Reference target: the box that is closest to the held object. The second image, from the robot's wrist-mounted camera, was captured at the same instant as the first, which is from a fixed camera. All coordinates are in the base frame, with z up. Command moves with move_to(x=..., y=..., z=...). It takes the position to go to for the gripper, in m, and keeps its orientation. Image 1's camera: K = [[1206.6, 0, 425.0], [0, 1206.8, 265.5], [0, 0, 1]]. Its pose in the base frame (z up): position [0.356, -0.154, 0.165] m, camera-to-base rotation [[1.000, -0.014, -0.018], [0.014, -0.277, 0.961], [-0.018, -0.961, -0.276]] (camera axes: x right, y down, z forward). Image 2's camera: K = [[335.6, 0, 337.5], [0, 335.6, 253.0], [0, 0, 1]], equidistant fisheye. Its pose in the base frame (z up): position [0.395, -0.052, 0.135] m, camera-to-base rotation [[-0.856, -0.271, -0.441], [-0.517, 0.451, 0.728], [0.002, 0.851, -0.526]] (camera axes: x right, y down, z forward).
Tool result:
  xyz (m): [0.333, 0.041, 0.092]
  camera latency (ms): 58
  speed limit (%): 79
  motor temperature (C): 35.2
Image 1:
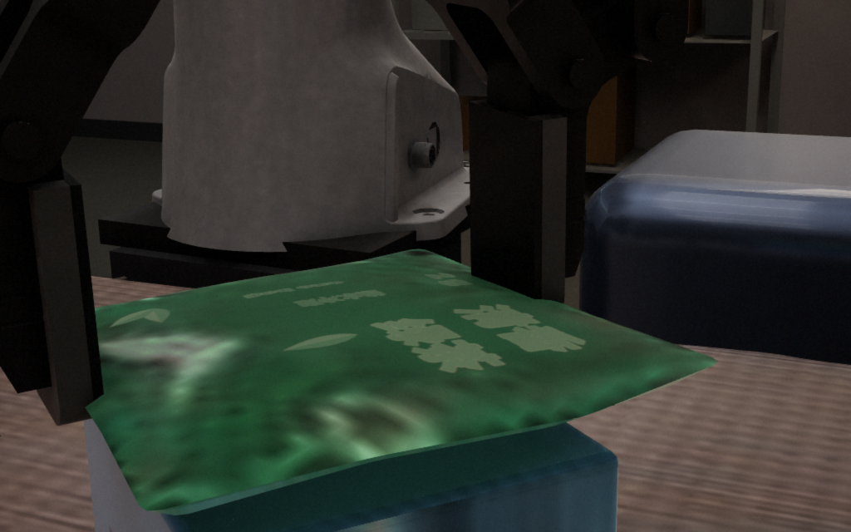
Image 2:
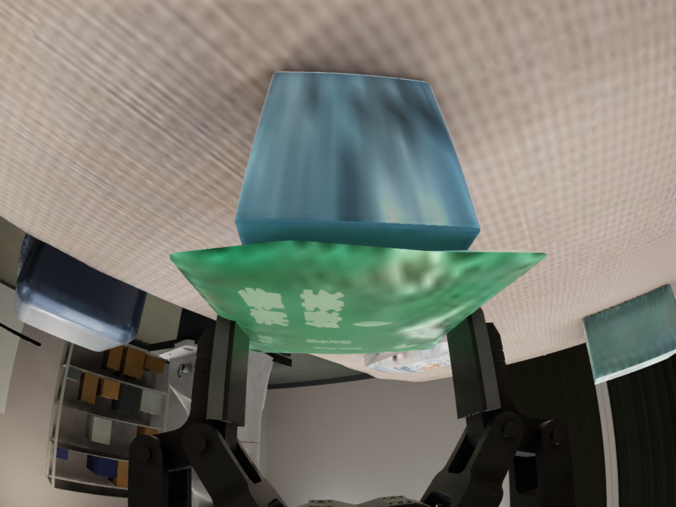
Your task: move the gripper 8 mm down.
move_to(x=0.333, y=0.041, z=0.084)

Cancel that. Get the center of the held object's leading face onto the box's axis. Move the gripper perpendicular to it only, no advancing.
move_to(x=0.330, y=0.045, z=0.092)
